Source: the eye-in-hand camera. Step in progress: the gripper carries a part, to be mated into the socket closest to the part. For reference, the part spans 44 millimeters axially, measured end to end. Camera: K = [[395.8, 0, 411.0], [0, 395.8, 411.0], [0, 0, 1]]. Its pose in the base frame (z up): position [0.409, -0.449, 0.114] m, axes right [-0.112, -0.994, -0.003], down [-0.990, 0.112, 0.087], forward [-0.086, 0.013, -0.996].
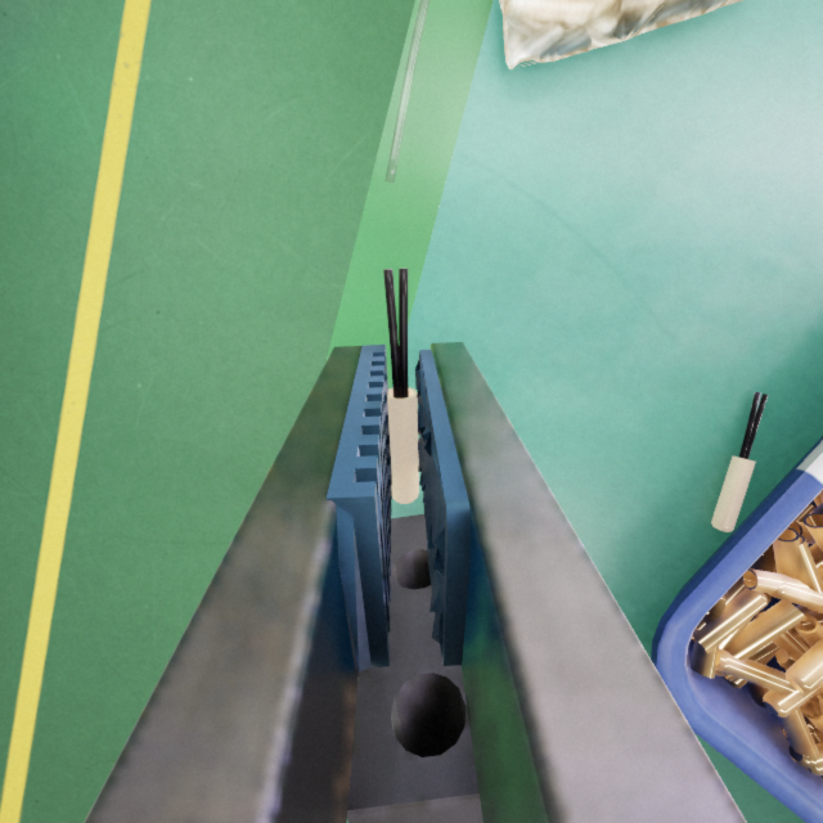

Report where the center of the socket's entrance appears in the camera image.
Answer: (417, 568)

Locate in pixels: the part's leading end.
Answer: (405, 498)

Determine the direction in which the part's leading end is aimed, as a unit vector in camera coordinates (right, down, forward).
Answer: [0.03, 0.90, 0.44]

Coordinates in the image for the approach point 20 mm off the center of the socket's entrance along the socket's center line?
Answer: (404, 492)

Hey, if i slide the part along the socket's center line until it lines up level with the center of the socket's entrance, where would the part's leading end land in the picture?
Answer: (417, 571)

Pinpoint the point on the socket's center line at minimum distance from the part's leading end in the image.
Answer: (405, 495)

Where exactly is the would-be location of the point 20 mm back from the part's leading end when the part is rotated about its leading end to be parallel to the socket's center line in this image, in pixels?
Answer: (389, 406)

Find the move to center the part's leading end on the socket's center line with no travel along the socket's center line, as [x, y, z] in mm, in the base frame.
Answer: [0.3, 0.0, -0.9]

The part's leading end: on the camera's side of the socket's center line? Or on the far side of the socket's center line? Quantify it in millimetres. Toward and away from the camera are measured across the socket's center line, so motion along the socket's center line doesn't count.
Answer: 1.0 mm to the camera's side

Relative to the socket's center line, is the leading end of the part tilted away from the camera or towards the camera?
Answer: Away

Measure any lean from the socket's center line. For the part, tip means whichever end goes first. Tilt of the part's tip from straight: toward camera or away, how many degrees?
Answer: Away, 5°

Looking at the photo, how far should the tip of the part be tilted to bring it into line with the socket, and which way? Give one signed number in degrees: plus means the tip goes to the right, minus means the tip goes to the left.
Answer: 6°

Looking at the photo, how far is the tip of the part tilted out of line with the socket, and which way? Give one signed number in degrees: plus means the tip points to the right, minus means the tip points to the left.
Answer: -6°

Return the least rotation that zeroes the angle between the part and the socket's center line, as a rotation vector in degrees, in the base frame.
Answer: [-2, 4, 6]
